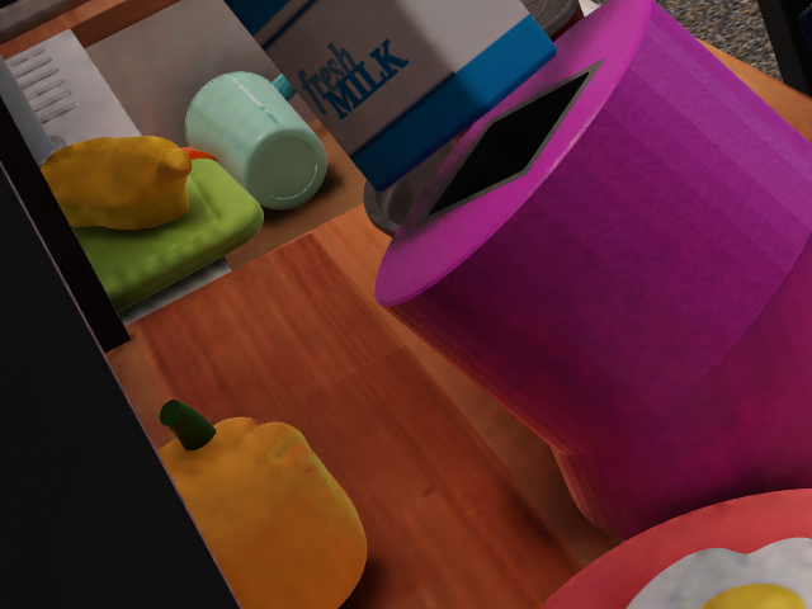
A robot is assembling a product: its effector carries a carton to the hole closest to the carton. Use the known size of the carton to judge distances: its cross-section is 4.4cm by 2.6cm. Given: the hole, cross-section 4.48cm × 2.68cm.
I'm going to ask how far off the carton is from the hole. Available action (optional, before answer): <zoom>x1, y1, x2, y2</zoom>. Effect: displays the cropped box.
<zoom>240, 0, 630, 390</zoom>
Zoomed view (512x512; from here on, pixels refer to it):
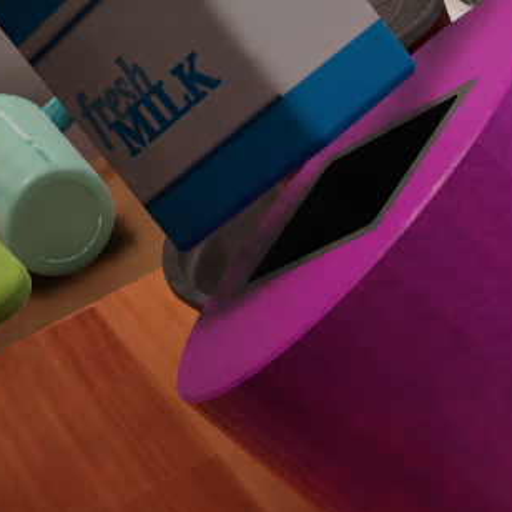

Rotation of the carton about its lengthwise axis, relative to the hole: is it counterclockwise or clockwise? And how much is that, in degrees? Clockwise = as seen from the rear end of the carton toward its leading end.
counterclockwise, 12.7 degrees

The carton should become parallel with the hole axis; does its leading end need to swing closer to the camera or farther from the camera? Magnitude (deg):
farther, 10.0 degrees

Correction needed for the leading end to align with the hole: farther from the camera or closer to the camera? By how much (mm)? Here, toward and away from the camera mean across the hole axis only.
closer, 1.5 mm

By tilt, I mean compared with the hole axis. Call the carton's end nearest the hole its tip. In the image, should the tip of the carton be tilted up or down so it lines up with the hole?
up

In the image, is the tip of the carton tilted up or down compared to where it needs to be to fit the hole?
down
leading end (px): x=299, y=165
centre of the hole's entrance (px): x=349, y=191
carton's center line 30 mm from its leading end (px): x=179, y=13
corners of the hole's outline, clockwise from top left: x=329, y=163, x=461, y=91, x=371, y=223, x=245, y=284
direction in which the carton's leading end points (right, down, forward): [0.62, 0.78, 0.07]
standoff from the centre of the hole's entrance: 8.5 mm
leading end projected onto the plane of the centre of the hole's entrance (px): x=339, y=200
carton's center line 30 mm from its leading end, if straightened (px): x=154, y=39
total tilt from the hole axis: 14.5 degrees
